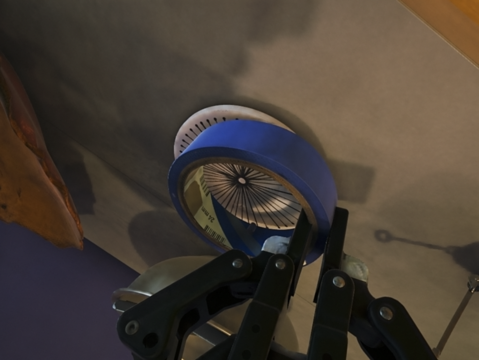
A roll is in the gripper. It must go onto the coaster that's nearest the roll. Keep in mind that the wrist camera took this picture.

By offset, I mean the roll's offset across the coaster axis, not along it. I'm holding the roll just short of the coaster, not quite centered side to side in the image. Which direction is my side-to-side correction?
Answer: Leftward.
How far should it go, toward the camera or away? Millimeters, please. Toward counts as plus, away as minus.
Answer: -13 mm
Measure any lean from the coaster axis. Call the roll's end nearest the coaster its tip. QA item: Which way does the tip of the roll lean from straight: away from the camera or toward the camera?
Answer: The tip leans 2° away from the camera.
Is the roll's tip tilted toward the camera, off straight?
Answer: No.
